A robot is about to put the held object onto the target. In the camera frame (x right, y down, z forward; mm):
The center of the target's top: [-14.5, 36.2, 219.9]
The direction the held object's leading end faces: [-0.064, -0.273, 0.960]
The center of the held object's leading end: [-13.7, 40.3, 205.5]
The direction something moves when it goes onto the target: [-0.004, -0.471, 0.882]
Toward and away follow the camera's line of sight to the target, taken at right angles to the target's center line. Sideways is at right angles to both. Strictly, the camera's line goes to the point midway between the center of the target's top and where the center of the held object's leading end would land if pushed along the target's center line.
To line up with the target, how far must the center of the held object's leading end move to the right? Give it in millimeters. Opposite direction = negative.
0
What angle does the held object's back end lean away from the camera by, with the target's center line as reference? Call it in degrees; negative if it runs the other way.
-13
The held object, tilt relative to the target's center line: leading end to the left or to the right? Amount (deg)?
2 degrees left
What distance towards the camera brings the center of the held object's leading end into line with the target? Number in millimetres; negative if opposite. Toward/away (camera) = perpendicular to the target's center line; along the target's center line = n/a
-3
